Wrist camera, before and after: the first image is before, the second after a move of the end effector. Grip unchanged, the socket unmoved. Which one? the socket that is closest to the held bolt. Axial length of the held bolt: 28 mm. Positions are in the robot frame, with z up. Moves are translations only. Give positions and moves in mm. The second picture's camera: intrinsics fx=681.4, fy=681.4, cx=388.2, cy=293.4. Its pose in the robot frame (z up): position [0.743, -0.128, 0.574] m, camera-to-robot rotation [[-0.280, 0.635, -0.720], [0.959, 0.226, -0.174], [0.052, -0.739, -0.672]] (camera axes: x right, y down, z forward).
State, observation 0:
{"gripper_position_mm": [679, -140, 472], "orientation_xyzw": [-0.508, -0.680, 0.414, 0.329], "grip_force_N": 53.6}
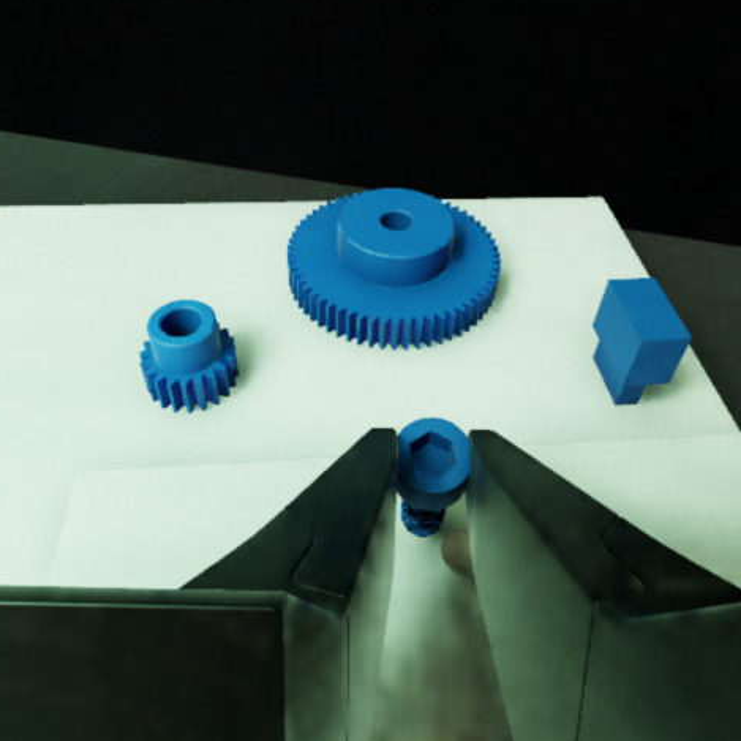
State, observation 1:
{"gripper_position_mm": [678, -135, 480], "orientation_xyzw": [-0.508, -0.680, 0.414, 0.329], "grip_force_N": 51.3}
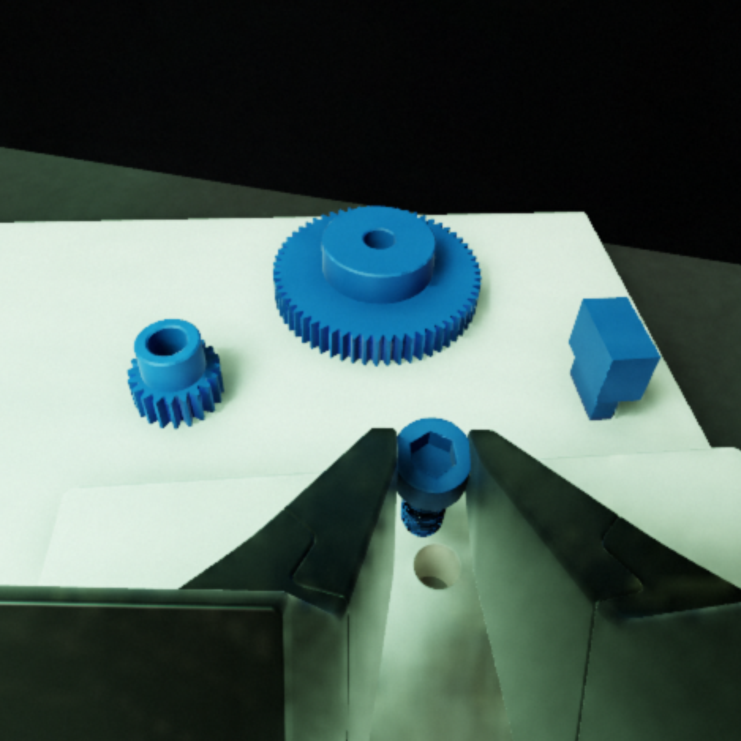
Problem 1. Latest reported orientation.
[-0.508, -0.680, 0.414, 0.329]

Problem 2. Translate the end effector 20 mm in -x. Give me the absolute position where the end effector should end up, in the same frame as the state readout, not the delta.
[658, -135, 480]

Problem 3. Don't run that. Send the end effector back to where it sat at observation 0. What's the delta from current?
[1, -5, -8]
